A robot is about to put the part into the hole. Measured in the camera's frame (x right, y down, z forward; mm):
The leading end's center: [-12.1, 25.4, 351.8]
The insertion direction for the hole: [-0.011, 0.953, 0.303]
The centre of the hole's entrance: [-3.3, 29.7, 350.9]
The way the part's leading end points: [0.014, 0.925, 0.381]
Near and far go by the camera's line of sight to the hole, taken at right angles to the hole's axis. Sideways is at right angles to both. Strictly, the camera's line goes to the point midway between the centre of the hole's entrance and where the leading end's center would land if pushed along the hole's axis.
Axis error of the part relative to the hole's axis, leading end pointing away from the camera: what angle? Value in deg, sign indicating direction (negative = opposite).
5

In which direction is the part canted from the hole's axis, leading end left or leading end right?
Right

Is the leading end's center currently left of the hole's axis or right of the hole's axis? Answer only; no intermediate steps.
Left

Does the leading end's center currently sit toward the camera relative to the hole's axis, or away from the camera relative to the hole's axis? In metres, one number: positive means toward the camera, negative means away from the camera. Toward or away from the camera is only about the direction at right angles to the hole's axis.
-0.002
